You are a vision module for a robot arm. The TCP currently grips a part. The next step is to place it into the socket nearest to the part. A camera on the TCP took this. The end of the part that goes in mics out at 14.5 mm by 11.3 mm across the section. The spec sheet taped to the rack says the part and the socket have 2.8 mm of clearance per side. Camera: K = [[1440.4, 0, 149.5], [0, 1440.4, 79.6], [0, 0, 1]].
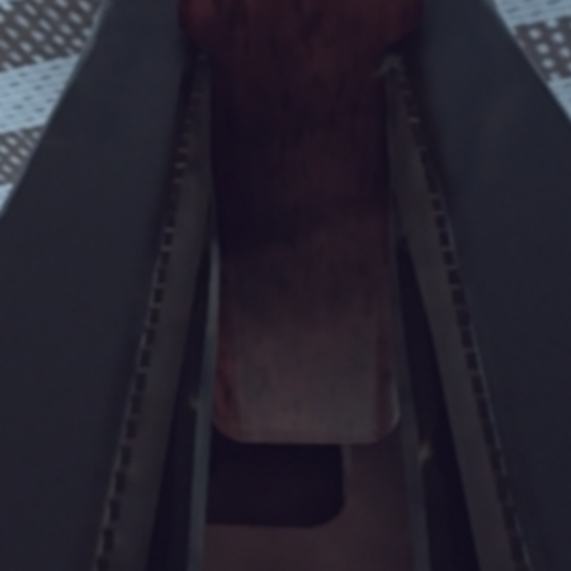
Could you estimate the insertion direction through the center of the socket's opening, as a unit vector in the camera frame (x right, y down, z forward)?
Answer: [0.09, 0.54, 0.84]
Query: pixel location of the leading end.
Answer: (303, 390)
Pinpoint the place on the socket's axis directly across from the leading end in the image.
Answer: (226, 382)
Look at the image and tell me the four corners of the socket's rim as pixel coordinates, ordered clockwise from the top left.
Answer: (122, 332), (348, 337), (351, 529), (109, 521)
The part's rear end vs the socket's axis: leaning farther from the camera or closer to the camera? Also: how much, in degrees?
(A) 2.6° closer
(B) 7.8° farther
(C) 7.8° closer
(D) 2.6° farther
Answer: B
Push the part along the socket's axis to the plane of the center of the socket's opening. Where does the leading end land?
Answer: (303, 434)
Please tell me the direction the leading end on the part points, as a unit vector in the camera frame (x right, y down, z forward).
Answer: [0.09, 0.65, 0.76]
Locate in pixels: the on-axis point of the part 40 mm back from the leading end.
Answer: (300, 56)
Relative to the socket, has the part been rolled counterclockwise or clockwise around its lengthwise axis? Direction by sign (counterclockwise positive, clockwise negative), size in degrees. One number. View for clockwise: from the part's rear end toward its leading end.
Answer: +1.0
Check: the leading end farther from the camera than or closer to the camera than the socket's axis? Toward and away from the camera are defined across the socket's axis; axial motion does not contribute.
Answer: Closer
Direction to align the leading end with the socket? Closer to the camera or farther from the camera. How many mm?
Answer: Farther, 0.9 mm
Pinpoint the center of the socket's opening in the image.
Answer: (232, 426)
